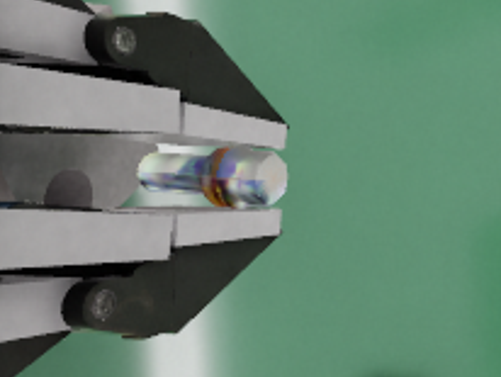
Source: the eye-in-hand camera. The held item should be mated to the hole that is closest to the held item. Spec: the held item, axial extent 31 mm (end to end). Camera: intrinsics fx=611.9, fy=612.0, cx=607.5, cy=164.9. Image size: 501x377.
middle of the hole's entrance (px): (69, 200)
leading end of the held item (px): (151, 171)
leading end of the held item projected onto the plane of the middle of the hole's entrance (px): (72, 167)
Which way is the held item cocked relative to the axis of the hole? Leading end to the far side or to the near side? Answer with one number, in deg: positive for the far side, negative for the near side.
+11
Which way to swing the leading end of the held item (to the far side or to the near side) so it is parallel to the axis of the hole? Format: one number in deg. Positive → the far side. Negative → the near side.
-11
